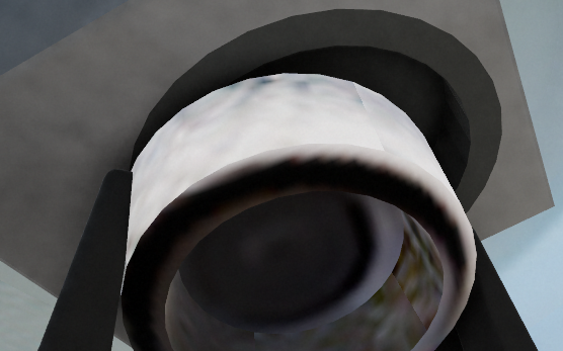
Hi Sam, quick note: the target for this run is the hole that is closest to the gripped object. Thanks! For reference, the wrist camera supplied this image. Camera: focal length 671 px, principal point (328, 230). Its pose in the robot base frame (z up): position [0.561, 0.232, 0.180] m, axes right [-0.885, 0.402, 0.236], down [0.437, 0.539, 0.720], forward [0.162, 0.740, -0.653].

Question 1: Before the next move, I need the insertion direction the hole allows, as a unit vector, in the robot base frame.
[0.00, 0.00, -1.00]

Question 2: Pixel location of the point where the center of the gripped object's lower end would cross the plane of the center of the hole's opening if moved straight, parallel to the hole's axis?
(278, 192)

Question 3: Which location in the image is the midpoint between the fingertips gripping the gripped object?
(295, 211)

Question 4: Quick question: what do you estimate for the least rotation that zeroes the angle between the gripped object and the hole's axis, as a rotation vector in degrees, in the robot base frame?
[-11, 3, 0]

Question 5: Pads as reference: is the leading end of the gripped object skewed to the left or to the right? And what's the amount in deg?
0°

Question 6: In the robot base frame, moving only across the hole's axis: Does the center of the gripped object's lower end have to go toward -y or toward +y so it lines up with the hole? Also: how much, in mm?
2.8 mm +y

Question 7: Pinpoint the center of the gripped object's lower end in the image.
(286, 224)

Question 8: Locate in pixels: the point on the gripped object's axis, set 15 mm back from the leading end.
(301, 279)

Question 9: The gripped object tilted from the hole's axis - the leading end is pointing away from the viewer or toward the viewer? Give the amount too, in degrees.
11° away

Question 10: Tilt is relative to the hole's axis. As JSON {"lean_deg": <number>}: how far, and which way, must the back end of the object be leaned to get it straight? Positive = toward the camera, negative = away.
{"lean_deg": -11}

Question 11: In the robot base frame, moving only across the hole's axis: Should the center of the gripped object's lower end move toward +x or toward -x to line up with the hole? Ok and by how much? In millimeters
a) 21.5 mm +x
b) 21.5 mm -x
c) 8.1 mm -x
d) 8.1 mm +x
c

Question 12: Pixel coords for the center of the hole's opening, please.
(323, 182)

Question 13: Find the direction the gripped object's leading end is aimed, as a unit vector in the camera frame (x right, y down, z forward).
[-0.20, -0.59, 0.79]

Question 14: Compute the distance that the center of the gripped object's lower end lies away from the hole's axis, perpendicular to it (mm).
8.5
